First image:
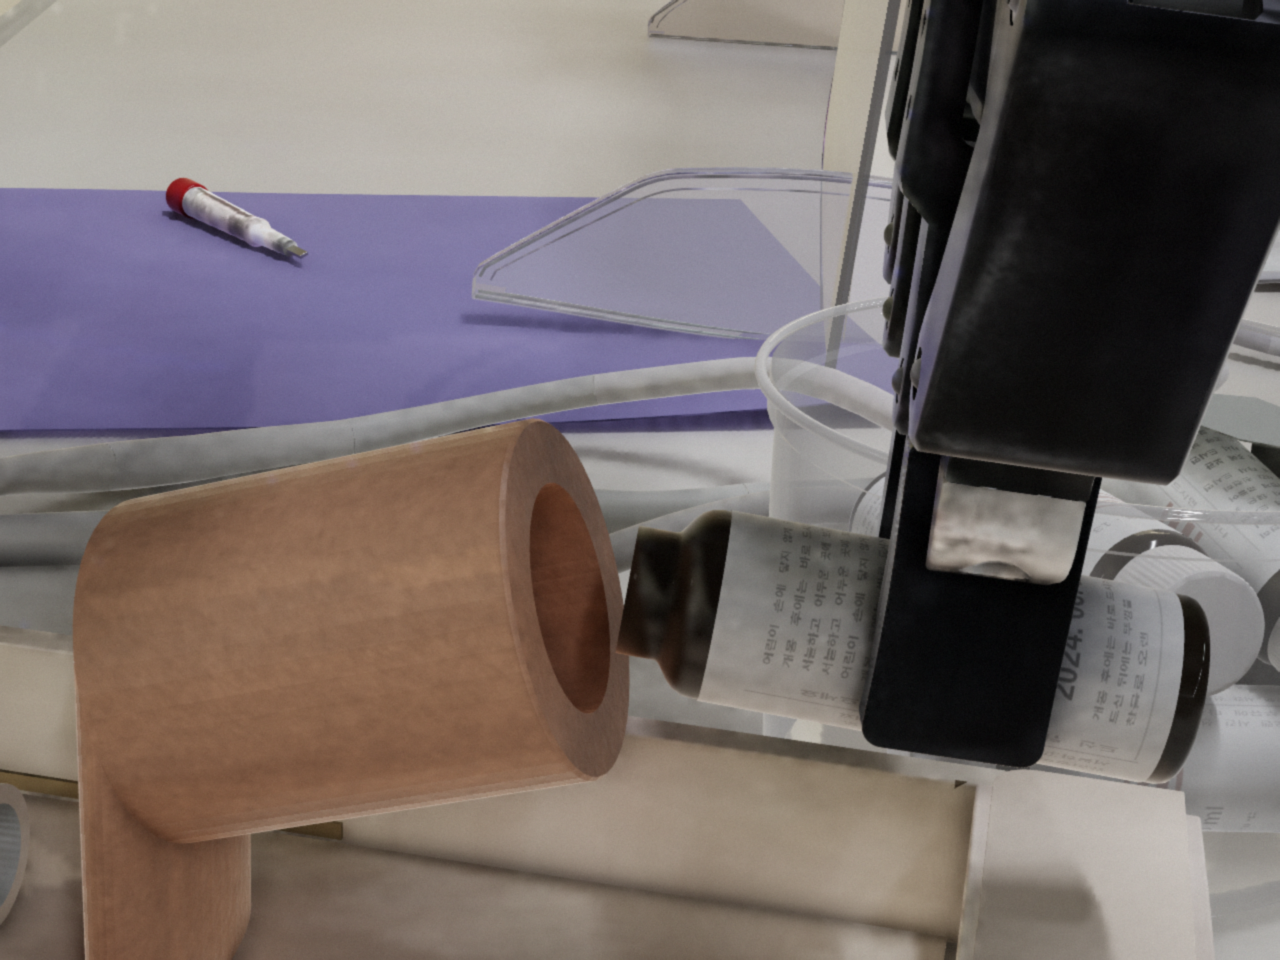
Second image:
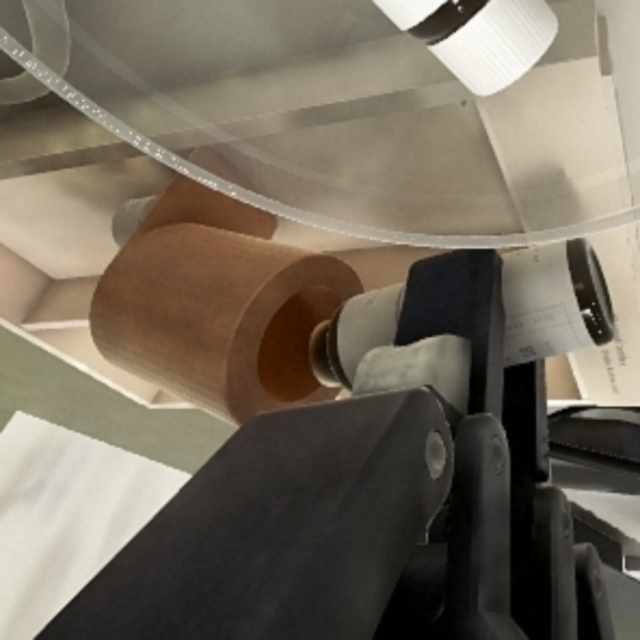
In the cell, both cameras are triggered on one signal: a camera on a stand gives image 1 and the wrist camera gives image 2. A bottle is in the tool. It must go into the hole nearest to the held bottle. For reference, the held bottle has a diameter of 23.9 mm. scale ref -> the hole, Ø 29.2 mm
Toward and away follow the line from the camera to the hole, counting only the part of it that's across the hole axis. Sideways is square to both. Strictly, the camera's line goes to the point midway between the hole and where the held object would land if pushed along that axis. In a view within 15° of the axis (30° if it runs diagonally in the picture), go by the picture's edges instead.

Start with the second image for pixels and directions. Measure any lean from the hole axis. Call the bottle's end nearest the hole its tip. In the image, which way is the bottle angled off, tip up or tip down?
Tip down
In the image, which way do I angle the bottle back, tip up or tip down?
Tip up
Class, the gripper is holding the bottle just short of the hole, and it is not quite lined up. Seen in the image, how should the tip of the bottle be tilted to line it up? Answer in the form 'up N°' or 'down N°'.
up 26°
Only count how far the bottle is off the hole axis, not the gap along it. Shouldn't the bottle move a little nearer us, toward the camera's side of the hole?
Yes
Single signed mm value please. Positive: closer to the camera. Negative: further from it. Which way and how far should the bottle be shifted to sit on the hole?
1
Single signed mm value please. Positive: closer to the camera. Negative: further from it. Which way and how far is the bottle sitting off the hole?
-1
